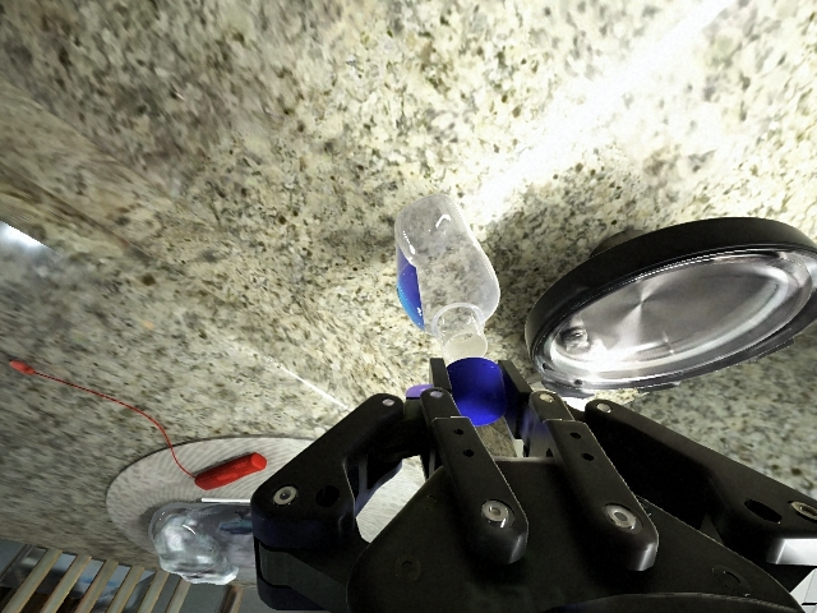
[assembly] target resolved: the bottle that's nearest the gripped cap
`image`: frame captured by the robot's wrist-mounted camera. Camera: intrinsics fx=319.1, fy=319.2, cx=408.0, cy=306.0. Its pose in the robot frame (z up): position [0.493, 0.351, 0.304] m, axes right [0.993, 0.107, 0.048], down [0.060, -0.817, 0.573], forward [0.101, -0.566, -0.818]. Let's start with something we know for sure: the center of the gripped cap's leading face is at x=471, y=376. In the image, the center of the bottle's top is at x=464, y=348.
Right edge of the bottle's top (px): x=487, y=342
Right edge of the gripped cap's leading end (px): x=501, y=371
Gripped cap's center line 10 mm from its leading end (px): x=473, y=393
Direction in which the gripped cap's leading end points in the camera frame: [0.03, -0.64, 0.76]
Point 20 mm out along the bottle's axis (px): x=472, y=376
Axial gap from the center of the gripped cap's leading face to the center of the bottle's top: 18.0 mm
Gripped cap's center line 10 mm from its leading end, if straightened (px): x=475, y=392
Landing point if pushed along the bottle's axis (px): x=464, y=351
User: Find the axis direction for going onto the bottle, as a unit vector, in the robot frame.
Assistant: [0.00, 0.00, -1.00]
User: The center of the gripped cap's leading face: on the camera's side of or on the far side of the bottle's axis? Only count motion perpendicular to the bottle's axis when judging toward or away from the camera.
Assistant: Far side
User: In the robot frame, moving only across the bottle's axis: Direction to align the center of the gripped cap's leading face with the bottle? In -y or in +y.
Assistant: +y
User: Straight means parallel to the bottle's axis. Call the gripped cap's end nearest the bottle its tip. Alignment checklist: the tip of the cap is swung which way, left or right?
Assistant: right
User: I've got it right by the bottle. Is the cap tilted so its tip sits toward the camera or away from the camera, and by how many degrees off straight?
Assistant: Tip toward the camera, 3.6°
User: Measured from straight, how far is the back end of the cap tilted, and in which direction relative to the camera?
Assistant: 3.6°, away from the camera
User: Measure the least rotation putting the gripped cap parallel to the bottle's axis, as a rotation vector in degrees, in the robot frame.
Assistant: [-6, 4, 0]
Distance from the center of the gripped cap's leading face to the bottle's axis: 2.2 mm
